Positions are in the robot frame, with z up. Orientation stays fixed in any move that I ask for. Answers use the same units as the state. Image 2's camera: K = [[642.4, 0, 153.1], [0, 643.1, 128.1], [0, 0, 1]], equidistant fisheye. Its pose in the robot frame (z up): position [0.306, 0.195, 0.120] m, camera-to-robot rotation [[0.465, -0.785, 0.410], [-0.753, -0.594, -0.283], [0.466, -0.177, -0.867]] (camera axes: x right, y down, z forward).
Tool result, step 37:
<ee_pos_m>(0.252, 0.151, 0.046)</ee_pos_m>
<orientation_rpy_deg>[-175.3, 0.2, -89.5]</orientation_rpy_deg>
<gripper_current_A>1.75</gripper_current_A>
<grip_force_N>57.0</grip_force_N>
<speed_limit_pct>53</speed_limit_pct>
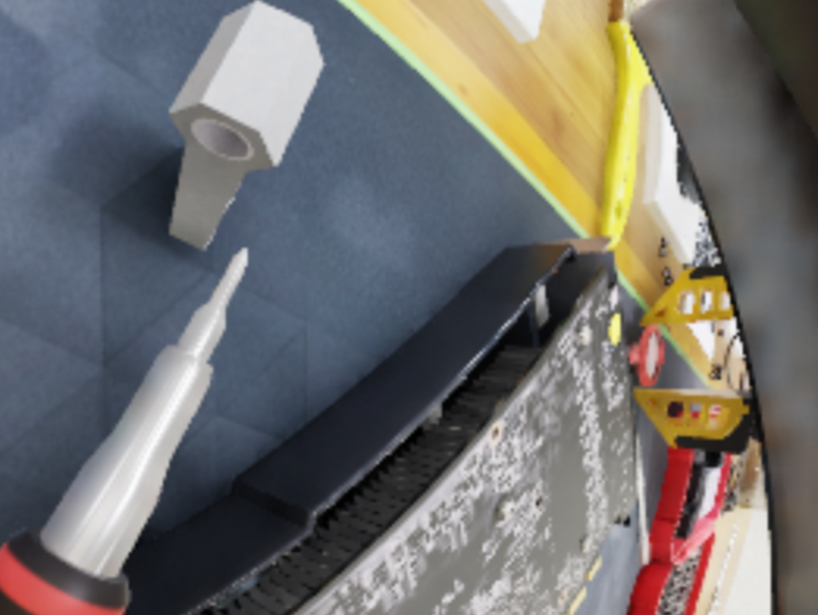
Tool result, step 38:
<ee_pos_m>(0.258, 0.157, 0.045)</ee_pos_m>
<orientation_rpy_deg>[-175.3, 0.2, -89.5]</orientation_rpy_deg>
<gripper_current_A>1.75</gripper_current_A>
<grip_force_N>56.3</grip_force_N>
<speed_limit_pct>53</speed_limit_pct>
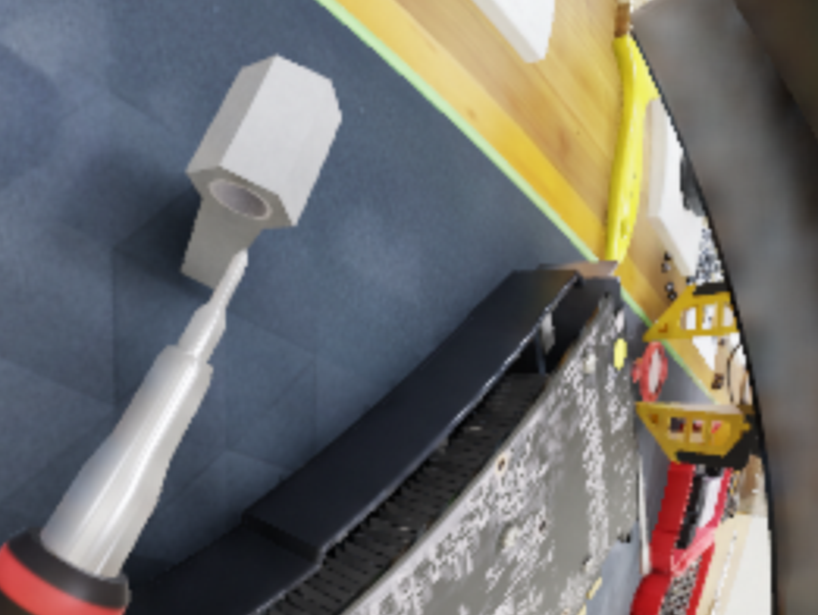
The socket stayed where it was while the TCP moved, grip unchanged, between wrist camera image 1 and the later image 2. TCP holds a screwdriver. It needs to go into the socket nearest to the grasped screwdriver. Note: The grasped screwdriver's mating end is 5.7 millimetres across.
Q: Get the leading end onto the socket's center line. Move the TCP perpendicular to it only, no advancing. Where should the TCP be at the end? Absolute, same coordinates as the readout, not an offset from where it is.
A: (0.258, 0.158, 0.039)

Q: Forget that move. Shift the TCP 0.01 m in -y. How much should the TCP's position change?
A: (0.000, -0.010, 0.000)

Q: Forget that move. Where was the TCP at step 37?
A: (0.252, 0.151, 0.046)
